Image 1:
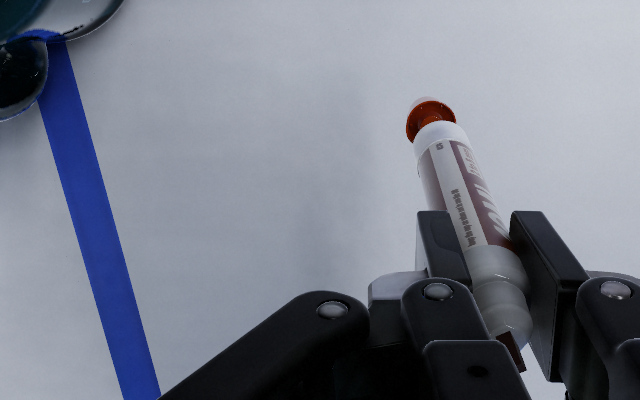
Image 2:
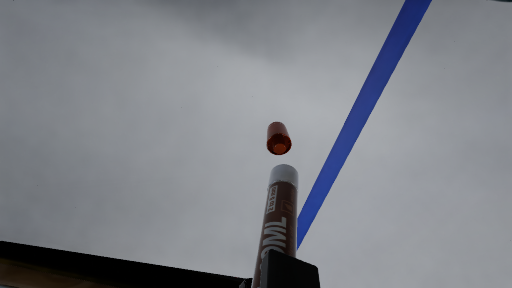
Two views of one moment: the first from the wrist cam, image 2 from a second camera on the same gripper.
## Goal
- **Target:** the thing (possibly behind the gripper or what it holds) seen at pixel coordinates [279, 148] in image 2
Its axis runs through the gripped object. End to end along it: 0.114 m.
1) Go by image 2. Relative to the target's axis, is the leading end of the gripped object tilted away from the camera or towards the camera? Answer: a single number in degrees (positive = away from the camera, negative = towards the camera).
+4
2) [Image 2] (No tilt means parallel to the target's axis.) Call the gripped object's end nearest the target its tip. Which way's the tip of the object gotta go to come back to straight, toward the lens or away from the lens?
Toward
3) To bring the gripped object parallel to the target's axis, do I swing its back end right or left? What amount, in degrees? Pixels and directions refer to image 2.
8 deg right
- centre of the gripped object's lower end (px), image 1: [440, 146]
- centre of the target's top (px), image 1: [432, 128]
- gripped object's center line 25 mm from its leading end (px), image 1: [451, 177]
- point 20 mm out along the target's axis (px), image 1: [437, 139]
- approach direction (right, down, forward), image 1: [0.06, -0.28, 0.96]
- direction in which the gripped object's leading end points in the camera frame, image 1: [0.02, -0.43, 0.90]
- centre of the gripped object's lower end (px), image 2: [284, 175]
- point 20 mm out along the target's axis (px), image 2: [282, 165]
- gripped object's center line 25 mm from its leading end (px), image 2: [281, 202]
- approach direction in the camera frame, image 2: [-0.02, -0.52, 0.85]
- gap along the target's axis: 31.2 mm
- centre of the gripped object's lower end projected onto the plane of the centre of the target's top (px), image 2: [279, 148]
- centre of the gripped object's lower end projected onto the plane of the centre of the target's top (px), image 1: [432, 128]
